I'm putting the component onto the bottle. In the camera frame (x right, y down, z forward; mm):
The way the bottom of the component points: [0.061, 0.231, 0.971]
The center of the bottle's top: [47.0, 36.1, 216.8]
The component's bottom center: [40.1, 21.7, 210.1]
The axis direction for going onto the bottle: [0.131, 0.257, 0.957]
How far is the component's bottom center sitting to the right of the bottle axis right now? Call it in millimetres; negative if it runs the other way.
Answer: -6
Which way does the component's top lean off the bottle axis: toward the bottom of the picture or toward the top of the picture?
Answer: down
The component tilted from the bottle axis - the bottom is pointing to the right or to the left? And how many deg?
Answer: 4° left
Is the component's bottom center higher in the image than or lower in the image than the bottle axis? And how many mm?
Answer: 12 mm higher
